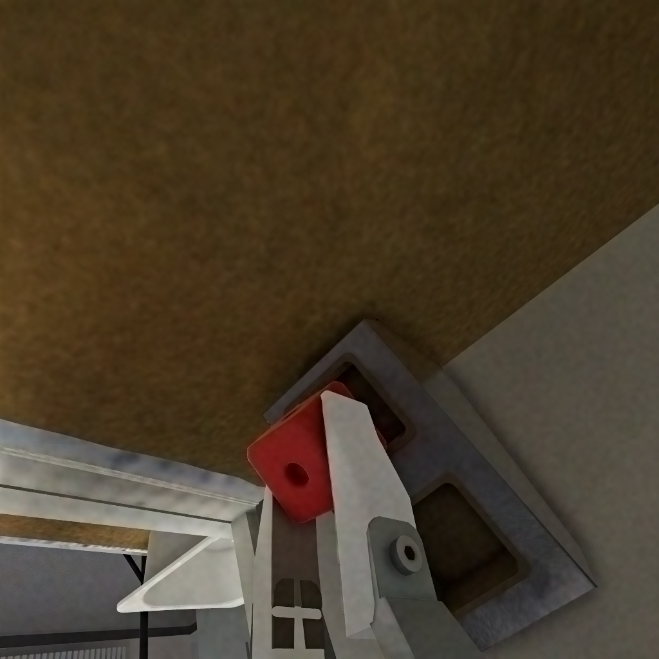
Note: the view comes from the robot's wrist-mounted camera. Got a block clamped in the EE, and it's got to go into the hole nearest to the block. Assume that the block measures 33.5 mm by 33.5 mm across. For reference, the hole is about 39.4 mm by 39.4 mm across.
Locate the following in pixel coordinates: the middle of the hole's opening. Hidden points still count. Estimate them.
[345, 421]

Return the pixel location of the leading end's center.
[337, 427]

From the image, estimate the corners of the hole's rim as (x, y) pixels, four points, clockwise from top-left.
[288, 413], [348, 358], [409, 430], [341, 484]

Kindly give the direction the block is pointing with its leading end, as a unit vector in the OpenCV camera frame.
[0.44, -0.27, 0.86]

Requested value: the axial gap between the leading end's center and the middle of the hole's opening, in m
0.0101 m

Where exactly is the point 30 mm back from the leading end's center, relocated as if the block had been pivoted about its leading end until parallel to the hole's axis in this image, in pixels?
[306, 446]

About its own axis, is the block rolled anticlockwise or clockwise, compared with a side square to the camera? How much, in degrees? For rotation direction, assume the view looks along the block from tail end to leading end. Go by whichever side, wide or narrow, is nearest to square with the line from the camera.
Clockwise, 15°

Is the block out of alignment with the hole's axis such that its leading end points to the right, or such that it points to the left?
Right

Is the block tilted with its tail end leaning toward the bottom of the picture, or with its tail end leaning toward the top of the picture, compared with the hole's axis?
Down

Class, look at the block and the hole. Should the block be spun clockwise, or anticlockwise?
anticlockwise

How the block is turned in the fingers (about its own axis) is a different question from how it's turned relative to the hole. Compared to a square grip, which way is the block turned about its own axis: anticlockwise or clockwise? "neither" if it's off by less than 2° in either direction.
Clockwise

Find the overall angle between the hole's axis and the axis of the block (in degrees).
17°
